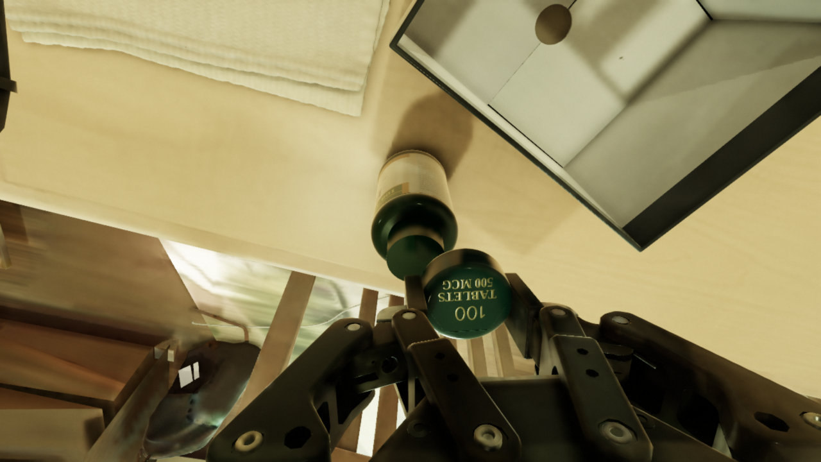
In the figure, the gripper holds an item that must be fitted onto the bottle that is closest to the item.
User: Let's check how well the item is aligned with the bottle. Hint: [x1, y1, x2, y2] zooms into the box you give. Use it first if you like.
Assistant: [340, 120, 600, 380]
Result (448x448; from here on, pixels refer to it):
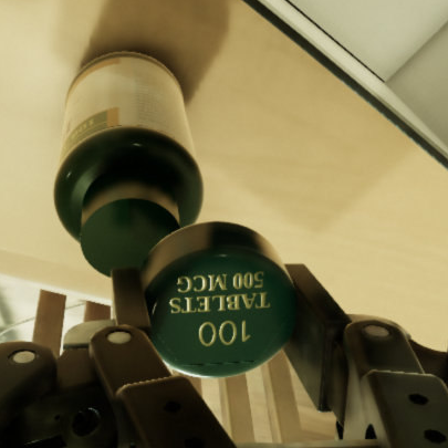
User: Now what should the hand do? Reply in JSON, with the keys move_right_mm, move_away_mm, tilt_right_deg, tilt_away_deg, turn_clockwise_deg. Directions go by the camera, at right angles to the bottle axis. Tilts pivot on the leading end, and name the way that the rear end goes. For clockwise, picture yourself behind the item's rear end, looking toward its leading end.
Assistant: {"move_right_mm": -20.6, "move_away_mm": 0.1, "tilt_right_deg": -1, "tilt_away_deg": 5, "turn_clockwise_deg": 0}
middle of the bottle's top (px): (131, 241)
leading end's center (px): (210, 284)
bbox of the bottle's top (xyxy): [80, 198, 182, 280]
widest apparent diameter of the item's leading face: 148 px
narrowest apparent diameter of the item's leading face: 121 px
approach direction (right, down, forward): [-0.02, -0.53, 0.85]
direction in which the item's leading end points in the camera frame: [-0.01, -0.44, 0.90]
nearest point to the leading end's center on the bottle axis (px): (133, 293)
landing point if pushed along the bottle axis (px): (199, 232)
